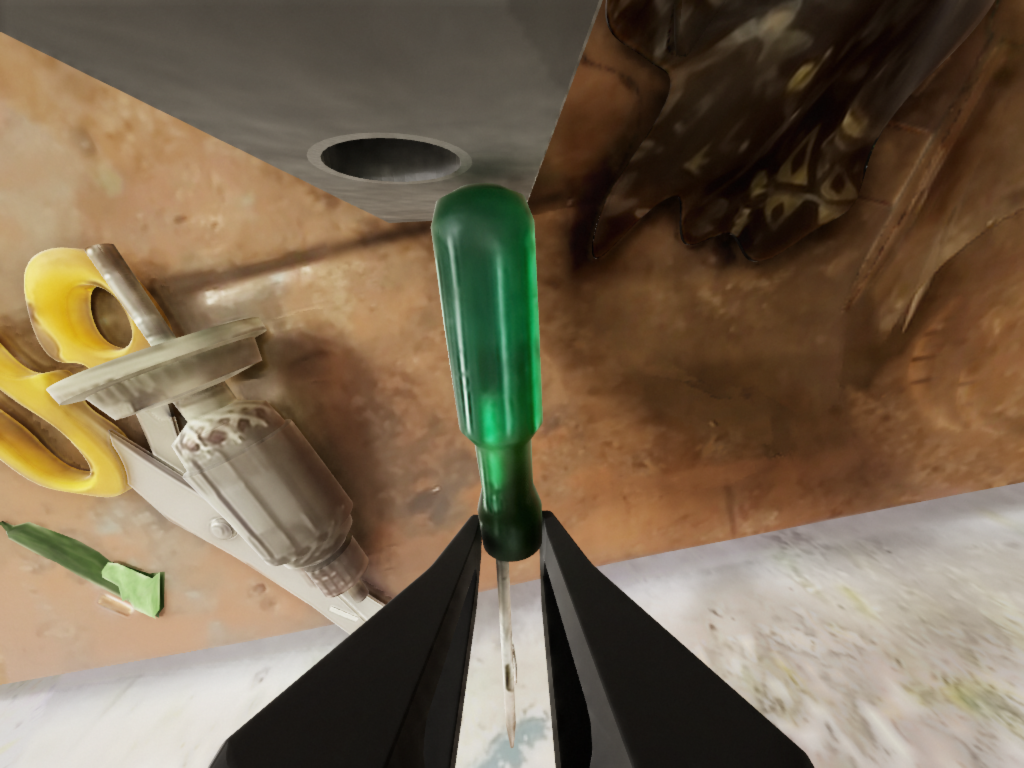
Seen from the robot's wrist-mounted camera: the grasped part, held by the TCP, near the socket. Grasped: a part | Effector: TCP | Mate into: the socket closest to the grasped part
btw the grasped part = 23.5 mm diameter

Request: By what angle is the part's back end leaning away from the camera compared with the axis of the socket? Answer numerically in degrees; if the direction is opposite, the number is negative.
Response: 1

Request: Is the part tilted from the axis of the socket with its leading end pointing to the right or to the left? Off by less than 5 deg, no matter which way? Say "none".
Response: none

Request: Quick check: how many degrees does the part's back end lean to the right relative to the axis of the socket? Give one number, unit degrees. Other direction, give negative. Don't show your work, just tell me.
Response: 1

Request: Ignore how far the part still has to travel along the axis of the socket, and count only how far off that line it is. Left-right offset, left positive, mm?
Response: -17.0 mm

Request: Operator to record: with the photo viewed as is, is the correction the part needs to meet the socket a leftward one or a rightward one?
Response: Leftward

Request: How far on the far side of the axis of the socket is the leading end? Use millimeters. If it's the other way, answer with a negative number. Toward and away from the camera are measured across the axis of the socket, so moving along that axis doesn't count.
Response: 4.8

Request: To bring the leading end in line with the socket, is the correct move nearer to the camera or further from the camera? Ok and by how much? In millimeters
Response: 4.8 mm nearer
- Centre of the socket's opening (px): (394, 163)
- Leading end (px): (479, 186)
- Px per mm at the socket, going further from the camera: 1.8
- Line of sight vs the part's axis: 78 deg
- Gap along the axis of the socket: 3.1 mm
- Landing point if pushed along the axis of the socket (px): (478, 170)
